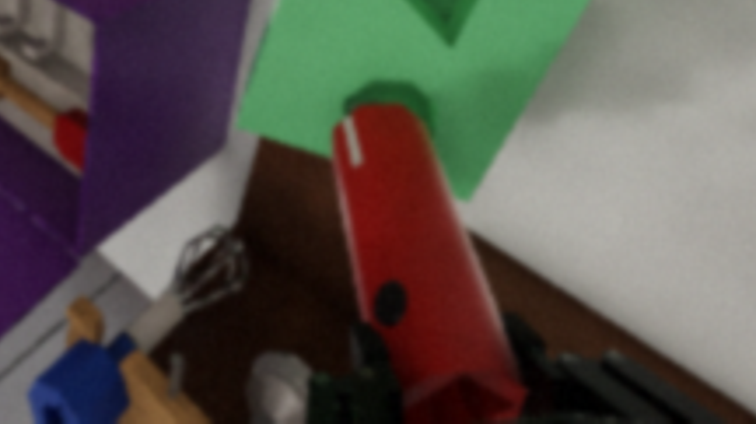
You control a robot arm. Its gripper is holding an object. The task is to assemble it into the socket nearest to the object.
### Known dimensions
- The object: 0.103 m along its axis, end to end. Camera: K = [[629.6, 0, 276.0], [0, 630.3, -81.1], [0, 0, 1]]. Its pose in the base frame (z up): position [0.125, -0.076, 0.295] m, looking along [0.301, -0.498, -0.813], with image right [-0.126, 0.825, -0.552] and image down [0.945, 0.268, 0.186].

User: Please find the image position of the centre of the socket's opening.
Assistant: (389, 118)
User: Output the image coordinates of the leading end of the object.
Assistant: (369, 109)
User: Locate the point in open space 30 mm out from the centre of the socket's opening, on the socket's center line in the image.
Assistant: (393, 175)
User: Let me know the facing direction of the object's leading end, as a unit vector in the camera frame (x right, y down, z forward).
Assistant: [-0.07, -0.44, 0.89]
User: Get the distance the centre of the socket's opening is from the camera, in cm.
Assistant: 26.5 cm
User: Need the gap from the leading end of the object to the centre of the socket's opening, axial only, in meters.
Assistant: 0.003 m
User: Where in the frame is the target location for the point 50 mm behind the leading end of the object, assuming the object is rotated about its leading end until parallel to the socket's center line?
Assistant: (372, 214)
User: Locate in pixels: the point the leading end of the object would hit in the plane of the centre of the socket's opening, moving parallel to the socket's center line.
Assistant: (369, 105)
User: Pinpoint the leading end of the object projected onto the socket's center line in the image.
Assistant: (389, 122)
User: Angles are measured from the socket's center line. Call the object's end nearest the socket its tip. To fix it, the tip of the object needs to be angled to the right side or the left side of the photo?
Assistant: It needs to be angled to the right side.
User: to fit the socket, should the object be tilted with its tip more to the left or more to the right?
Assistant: right
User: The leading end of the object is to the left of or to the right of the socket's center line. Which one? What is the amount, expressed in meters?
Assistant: left, 0.008 m
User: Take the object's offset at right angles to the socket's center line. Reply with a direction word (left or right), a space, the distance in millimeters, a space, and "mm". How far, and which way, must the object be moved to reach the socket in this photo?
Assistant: right 8 mm
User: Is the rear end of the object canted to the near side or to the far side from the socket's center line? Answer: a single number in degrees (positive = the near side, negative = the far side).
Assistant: -4.7
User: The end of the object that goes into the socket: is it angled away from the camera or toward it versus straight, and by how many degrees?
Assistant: Toward the camera, 4.7°
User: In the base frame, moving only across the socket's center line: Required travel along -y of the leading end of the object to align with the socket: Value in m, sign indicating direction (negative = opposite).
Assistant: -0.008
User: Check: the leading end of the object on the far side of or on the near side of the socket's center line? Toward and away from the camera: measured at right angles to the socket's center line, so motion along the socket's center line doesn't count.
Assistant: near side
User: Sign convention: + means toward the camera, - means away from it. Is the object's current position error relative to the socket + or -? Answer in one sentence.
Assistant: The error is +.
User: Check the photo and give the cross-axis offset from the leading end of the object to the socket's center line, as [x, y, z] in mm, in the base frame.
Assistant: [4.6, 7.7, -4.6]
